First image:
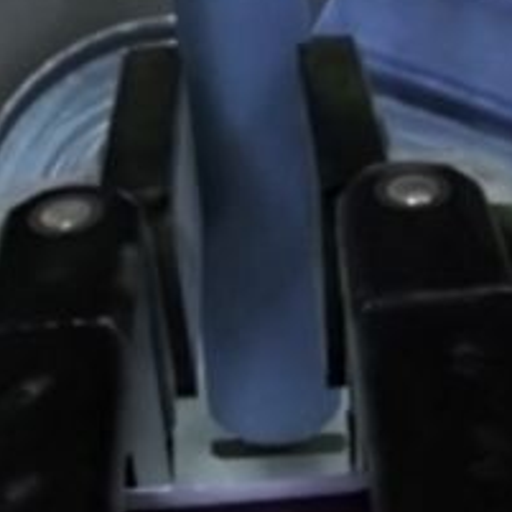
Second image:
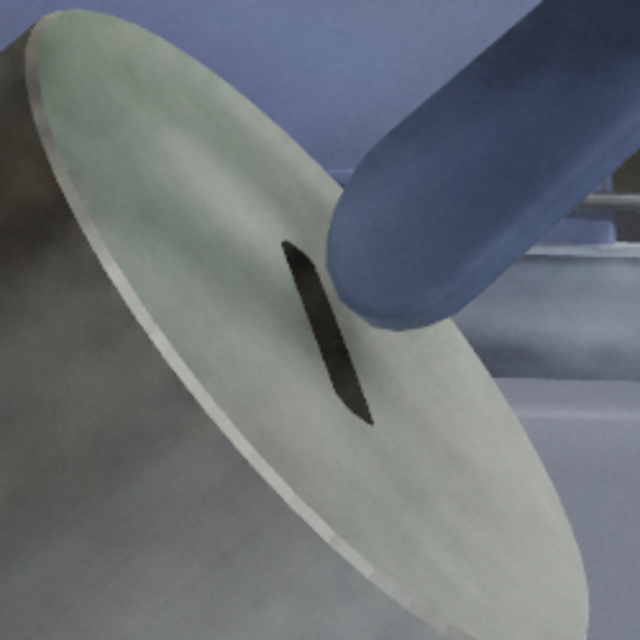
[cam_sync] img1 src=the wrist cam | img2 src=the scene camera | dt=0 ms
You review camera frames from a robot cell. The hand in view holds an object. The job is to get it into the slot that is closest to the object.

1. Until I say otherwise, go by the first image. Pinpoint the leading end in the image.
(278, 439)
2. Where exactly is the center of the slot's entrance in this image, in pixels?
(278, 445)
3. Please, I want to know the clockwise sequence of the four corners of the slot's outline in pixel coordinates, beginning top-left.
(210, 439), (344, 431), (348, 452), (211, 460)
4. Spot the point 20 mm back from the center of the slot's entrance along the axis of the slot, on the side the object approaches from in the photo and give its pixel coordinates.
(276, 328)
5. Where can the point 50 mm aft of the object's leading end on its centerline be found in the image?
(245, 100)
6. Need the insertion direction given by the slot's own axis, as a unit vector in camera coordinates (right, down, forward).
[0.02, 0.78, 0.63]
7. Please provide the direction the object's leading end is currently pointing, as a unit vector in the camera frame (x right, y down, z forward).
[0.07, 0.78, 0.62]
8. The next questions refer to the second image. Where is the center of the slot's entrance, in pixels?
(326, 329)
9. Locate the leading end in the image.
(340, 293)
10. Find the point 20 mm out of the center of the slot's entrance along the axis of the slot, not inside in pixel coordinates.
(550, 147)
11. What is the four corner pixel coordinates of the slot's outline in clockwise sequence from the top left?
(276, 231), (314, 260), (378, 431), (338, 402)
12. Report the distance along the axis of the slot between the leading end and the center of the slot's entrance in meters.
0.003 m
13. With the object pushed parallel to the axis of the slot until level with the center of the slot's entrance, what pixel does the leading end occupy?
(311, 317)
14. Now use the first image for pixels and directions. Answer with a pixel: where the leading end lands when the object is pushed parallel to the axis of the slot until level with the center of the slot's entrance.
(279, 454)
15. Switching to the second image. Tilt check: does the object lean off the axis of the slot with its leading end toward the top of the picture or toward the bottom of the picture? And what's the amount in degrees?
Down, 1 degree
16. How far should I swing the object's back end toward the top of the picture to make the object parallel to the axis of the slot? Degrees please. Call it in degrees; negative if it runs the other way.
-1
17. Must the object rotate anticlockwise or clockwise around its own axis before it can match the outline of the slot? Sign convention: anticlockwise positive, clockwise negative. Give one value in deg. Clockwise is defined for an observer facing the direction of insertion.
1
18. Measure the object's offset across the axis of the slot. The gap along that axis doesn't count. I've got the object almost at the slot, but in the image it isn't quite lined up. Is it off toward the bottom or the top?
top
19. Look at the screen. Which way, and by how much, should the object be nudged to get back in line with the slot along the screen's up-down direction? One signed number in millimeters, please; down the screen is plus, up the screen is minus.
+1 mm
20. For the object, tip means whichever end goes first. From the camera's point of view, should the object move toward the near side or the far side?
Toward the far side.
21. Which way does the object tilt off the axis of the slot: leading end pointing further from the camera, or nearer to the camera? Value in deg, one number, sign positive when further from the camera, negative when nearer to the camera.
-3
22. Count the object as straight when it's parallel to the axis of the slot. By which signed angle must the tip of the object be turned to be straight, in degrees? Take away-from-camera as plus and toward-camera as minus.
+3°
